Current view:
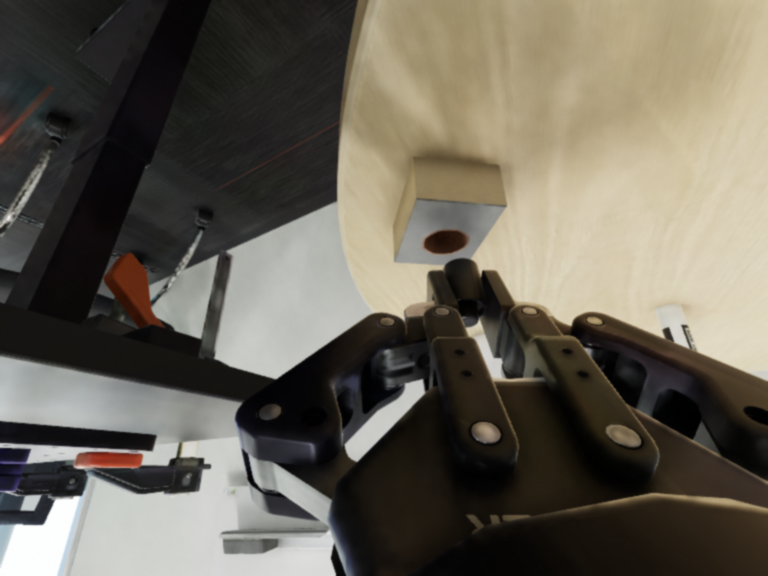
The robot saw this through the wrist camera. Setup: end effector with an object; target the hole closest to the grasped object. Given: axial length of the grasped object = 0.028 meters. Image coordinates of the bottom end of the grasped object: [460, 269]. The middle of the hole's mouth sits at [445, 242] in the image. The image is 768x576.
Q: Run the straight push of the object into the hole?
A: No. Swing the object's rear end 11° to the far side, pivoting on its leading end. Shift the object 5.3 mm left. Then slide it straight in.

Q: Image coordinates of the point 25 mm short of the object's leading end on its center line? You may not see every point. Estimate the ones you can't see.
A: [466, 315]

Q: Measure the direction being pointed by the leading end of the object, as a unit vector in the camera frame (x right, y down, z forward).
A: [0.02, -0.80, 0.60]

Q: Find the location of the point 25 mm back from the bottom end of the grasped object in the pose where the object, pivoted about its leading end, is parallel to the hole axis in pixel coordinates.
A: [466, 320]

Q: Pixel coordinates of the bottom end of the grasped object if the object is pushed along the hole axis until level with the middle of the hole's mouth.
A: [456, 240]

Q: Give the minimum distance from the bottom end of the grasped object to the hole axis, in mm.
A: 5.3 mm

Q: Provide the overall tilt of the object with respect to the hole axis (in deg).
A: 11°
